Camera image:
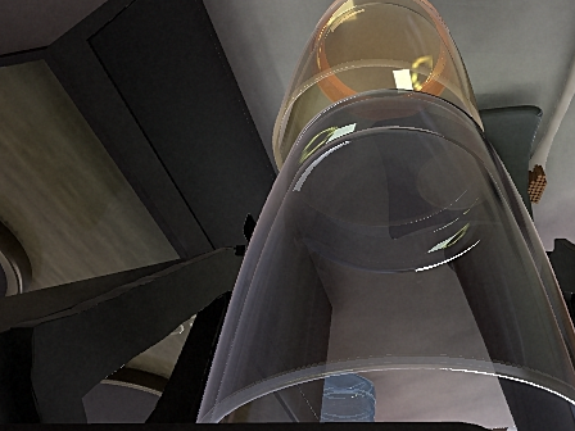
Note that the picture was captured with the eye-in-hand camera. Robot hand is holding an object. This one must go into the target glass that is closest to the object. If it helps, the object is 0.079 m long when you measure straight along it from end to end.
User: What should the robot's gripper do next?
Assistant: Shift the object 4.2 mm left and 4.6 mm away from the camera. Then push it straight in.
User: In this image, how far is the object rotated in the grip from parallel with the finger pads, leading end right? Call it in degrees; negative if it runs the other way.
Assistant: -2
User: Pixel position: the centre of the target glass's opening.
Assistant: (379, 155)
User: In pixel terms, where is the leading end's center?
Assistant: (392, 173)
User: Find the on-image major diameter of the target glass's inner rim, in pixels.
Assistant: 201
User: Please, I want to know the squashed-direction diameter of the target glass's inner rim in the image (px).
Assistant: 155
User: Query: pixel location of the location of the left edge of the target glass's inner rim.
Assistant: (278, 154)
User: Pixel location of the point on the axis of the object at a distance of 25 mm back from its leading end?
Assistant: (393, 234)
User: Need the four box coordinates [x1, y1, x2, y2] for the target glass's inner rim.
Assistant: [278, 67, 478, 222]
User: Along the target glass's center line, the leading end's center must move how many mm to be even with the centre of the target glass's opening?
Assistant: 14.6 mm
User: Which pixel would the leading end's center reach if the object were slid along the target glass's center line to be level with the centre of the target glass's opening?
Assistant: (391, 144)
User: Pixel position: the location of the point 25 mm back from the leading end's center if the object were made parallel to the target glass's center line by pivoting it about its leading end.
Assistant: (392, 235)
